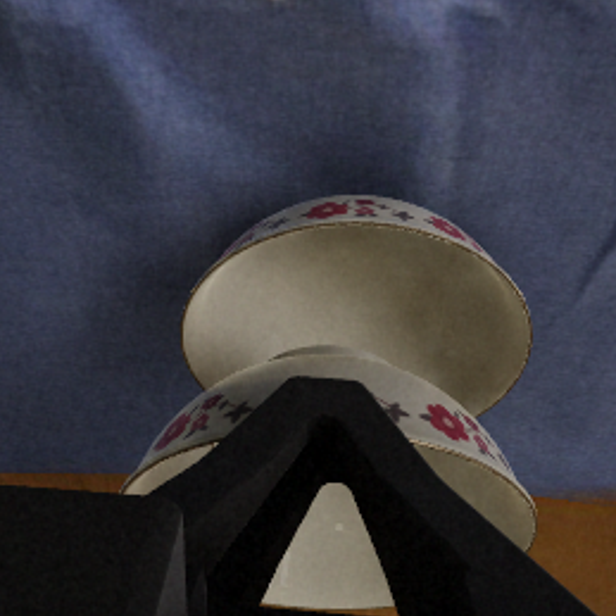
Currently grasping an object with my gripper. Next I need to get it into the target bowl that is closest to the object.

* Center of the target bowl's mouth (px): (354, 352)
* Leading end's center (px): (328, 390)
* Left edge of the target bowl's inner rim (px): (186, 349)
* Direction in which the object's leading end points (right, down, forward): [0.03, -0.74, 0.67]
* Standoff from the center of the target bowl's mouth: 12 mm
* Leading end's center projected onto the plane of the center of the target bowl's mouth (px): (329, 352)
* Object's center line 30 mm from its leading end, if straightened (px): (325, 499)

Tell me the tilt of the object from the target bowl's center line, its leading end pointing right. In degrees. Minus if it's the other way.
0

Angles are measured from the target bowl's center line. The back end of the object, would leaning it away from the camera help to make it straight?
No

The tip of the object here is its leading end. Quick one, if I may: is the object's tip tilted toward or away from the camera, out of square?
Toward
